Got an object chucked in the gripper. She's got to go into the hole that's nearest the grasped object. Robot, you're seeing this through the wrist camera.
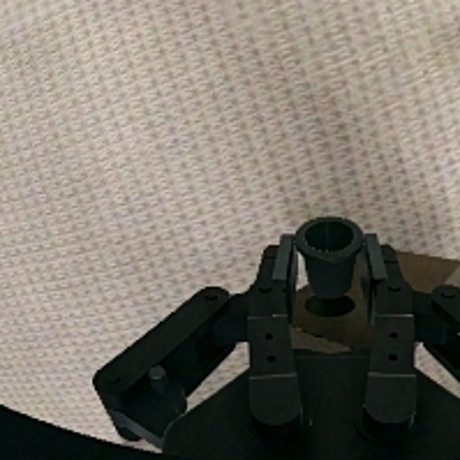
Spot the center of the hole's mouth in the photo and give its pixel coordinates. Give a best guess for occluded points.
(329, 304)
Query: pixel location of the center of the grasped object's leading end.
(330, 284)
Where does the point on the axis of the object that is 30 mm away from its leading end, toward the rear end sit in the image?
(329, 236)
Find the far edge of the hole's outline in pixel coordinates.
(329, 293)
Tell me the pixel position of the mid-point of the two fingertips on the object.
(328, 259)
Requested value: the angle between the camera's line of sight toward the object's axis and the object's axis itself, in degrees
44.4°
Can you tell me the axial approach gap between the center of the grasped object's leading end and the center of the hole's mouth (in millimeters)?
14.2 mm
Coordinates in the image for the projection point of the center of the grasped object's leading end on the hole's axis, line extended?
(329, 279)
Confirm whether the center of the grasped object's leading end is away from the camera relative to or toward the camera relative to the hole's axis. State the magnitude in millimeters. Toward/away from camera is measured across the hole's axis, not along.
Hard to tell from this view: somewhere between 8.0 mm toward and 3.0 mm away. A closer look or another angle would help.
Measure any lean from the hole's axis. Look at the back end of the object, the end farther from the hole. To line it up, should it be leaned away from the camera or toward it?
Away
